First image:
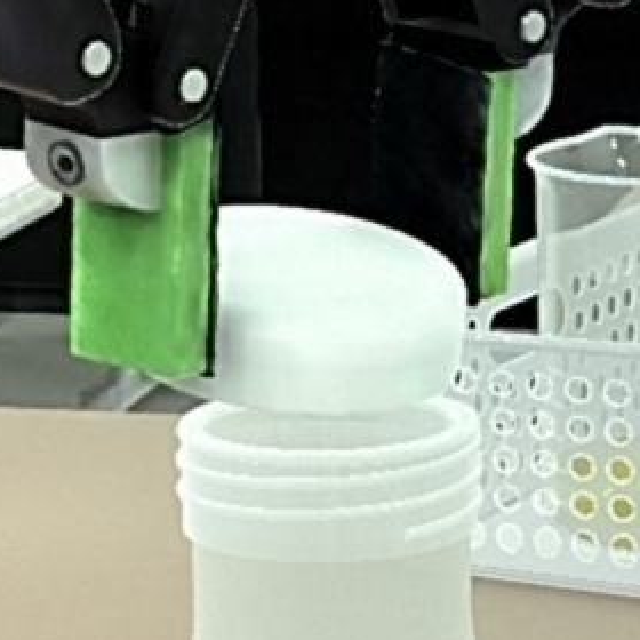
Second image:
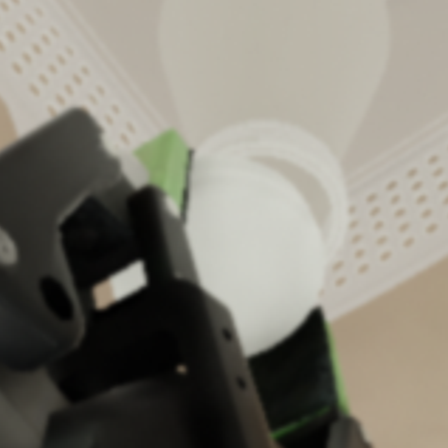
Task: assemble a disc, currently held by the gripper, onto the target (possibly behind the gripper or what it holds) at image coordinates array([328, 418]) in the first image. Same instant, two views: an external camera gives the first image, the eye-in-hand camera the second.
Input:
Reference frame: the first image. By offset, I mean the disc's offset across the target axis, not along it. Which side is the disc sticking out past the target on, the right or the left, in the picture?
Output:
left
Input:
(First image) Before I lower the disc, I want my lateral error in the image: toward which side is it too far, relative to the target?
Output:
The left.
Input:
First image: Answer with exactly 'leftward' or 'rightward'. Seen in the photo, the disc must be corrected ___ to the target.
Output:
rightward
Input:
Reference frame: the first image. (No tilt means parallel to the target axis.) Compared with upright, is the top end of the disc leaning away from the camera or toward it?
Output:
toward
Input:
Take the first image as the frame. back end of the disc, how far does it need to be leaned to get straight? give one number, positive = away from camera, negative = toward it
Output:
+9°
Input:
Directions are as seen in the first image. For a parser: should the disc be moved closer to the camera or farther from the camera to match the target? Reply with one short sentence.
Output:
It should be moved closer to the camera.
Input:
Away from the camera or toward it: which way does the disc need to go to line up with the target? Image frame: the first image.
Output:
toward
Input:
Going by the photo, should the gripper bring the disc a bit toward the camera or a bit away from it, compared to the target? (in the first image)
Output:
A bit toward the camera, 11 mm.
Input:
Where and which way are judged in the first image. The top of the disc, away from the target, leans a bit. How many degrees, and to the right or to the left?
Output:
7° to the right
